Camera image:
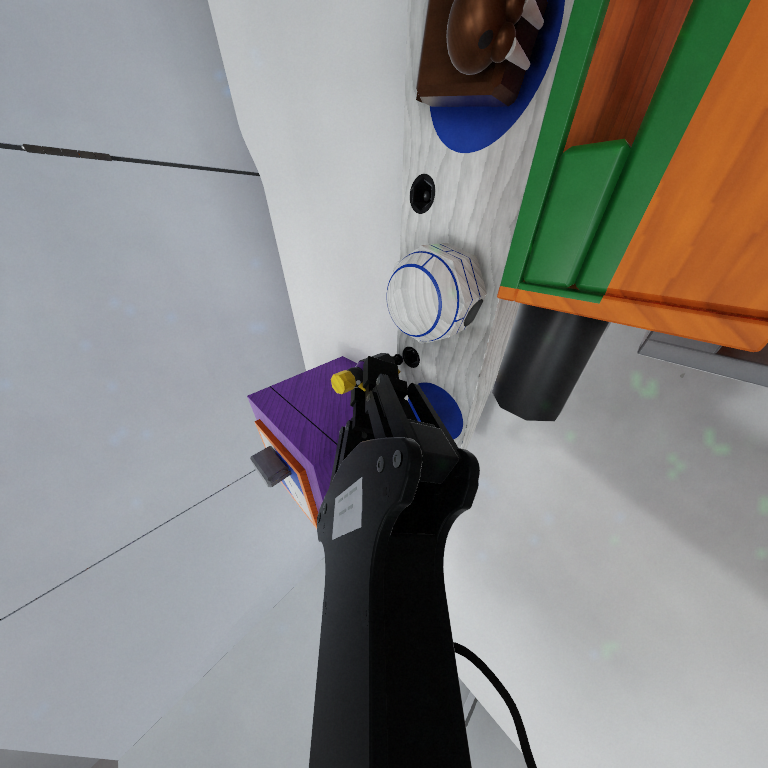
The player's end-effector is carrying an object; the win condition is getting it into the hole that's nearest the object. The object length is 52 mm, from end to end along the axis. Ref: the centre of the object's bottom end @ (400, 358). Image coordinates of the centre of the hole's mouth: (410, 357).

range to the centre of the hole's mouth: 15.4 cm
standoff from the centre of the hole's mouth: 1 mm
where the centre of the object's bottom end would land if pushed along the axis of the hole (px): (401, 357)
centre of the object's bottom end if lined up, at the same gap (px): (409, 358)
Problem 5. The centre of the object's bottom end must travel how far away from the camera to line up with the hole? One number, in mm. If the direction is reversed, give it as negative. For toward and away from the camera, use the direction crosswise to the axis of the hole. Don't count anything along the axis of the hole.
-8
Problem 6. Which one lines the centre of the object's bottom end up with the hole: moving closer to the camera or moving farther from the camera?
closer
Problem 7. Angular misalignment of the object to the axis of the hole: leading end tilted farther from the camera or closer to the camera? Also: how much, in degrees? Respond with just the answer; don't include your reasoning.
farther, 7°
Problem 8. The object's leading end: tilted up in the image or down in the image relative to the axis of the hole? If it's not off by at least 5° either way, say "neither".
neither
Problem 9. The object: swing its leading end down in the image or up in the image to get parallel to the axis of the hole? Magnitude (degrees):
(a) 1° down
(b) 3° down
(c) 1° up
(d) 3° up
d
